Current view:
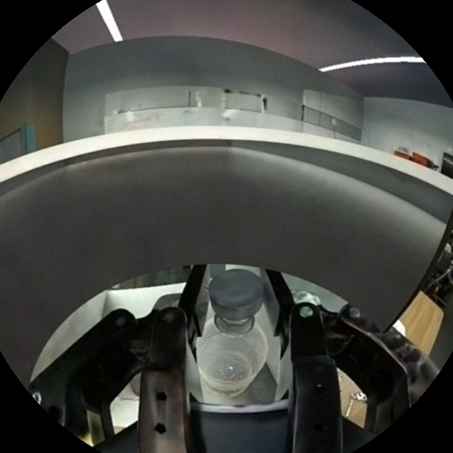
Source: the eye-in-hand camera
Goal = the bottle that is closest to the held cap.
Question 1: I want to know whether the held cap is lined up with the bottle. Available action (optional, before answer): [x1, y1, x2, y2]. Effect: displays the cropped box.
[160, 220, 270, 330]
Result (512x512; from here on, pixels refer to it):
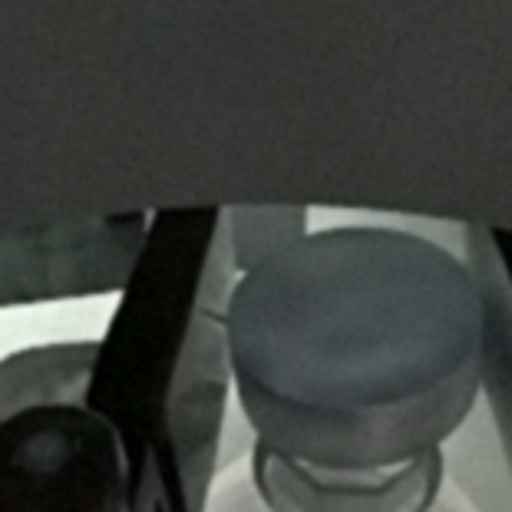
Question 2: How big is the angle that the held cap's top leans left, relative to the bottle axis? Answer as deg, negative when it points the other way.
6
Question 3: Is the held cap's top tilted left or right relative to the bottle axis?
Left
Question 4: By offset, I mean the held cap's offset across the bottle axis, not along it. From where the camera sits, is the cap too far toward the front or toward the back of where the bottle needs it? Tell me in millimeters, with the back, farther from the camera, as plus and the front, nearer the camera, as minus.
-5.3 mm
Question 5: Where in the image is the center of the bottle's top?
(351, 430)
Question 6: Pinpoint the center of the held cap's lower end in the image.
(357, 372)
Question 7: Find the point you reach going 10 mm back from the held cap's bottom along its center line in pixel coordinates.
(354, 313)
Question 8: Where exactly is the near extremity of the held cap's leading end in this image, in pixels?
(345, 471)
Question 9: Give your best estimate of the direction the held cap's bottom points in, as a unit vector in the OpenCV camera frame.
[0.08, 0.90, 0.44]
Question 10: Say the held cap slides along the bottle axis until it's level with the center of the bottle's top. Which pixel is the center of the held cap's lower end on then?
(347, 462)
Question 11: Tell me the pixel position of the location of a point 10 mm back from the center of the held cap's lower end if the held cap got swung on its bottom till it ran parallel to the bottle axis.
(364, 314)
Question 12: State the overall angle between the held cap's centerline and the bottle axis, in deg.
6°
